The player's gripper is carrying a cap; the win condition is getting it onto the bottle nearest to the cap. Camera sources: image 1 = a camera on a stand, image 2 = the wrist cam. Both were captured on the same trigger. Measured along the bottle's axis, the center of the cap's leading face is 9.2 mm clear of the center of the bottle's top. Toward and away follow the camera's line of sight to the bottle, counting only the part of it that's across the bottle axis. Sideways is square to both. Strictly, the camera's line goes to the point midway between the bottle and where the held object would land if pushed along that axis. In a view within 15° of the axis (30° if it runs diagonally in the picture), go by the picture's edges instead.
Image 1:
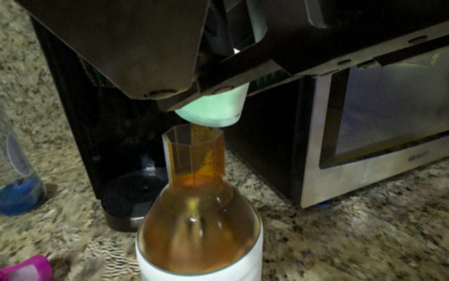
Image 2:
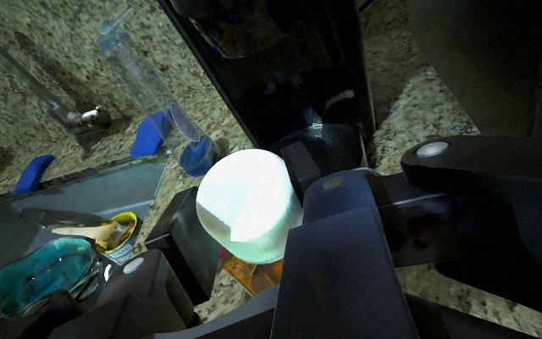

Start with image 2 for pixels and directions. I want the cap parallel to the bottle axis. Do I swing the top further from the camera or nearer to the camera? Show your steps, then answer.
Lower end at (264, 220)
20 mm back along its center line: (248, 196)
If it were straight, that would be at (239, 184)
The difference has a component of 13.0 px nearer to the camera
At about 2.11 px/mm, that's 13.0 / 2.11 = 6.2 mm
Its top leans asin(6.2 / 20) = 18° that way, so its lower end points further from the camera
Answer: further
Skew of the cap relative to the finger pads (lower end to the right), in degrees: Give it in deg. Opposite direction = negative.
-3
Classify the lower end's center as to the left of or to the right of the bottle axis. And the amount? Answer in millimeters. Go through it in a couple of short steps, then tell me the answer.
Lower end at (264, 220), bottle at (253, 247)
Gap along the axis ≈ 9.2 mm
Pushed straight on, it lands at (274, 233)
Its miss has a component of 25.0 px to the right
Scale that way ≈ 2.71 px/mm
Offset = 25.0 / 2.71 = 9.2 mm
Answer: 9.2 mm right
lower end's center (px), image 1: (207, 107)
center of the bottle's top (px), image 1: (193, 133)
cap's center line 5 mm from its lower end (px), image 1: (209, 97)
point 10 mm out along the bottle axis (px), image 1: (191, 111)
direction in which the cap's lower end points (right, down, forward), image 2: [0.22, 0.48, 0.85]
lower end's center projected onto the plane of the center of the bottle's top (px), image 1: (208, 126)
